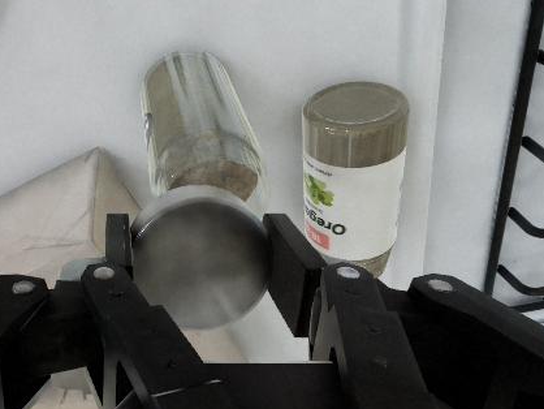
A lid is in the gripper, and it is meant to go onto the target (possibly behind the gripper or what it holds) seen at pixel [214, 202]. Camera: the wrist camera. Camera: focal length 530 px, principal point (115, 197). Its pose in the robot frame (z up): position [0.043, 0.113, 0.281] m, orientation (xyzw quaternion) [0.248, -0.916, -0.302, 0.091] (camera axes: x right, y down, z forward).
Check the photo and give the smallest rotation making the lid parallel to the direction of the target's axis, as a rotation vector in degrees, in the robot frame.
[-18, -10, 0]

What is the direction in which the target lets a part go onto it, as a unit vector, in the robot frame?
[0.00, 0.00, -1.00]

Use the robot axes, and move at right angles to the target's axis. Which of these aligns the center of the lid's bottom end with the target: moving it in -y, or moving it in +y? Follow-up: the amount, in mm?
7.7 mm -y

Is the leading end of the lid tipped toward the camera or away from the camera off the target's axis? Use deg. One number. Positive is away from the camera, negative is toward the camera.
+19

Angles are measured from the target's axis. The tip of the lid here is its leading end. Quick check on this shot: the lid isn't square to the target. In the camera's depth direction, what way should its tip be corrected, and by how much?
Toward the camera, 19°

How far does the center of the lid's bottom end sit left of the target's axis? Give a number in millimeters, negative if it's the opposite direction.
+10.3

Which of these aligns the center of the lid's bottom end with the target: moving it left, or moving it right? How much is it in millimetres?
10.3 mm right

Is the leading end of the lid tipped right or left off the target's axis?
left

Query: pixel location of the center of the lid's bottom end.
(194, 251)

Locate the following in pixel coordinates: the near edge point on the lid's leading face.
(176, 187)

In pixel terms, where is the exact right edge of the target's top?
(270, 189)

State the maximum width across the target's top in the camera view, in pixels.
112

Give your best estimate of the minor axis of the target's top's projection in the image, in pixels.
85

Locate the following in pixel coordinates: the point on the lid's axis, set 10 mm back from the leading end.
(199, 264)

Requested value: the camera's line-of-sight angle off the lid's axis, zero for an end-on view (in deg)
25

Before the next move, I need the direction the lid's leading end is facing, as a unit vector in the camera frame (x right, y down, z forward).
[-0.03, -0.29, 0.96]

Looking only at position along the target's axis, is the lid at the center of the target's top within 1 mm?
no

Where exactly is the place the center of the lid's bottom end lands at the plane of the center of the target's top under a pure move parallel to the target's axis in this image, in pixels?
(186, 210)

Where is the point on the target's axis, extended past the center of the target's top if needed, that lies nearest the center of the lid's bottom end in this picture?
(225, 243)

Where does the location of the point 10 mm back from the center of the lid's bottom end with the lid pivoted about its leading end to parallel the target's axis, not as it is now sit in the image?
(198, 273)
